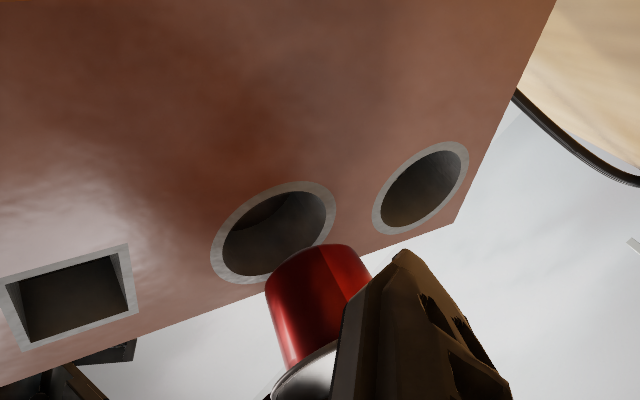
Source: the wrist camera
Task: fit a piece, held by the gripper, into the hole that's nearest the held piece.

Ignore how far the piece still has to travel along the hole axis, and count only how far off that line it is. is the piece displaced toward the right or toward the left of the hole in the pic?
toward the right
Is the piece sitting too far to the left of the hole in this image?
No
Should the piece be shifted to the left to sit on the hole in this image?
Yes
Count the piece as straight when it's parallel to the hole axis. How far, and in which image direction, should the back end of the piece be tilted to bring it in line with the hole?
8° to the right
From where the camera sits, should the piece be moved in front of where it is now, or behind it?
in front
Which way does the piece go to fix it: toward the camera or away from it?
Toward the camera, 3.9 mm.
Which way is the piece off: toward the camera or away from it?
Away from the camera, 3.9 mm.
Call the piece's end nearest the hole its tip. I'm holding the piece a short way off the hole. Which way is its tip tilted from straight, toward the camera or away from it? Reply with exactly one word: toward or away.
toward
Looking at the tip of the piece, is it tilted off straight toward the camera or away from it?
Toward
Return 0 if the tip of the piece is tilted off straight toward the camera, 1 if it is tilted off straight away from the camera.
0
